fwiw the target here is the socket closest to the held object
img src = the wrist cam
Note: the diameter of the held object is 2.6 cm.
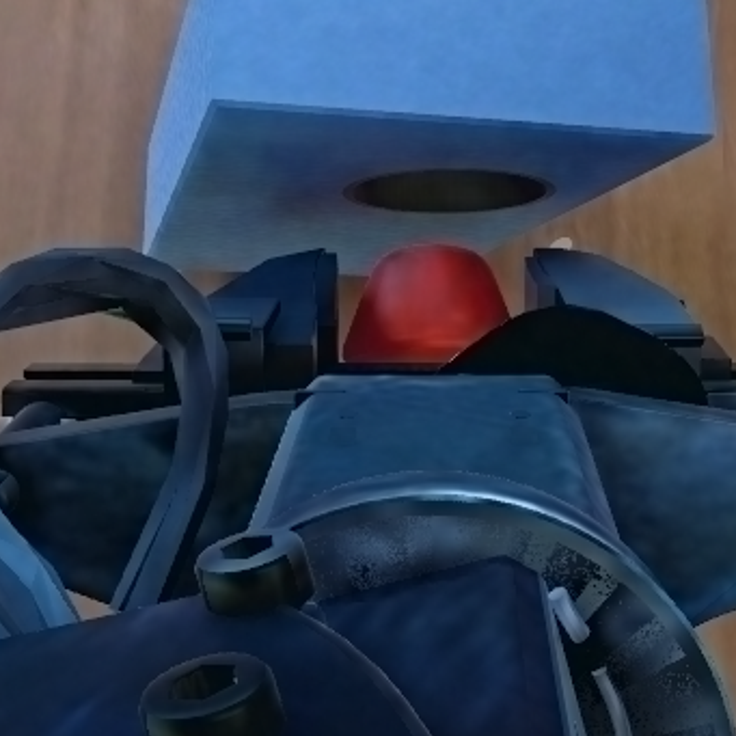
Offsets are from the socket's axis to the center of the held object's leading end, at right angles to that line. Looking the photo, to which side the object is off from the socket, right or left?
Left
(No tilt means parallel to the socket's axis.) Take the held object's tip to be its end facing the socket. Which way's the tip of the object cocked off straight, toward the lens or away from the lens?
Away
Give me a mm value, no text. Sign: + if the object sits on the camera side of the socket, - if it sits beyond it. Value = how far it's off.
-7.7
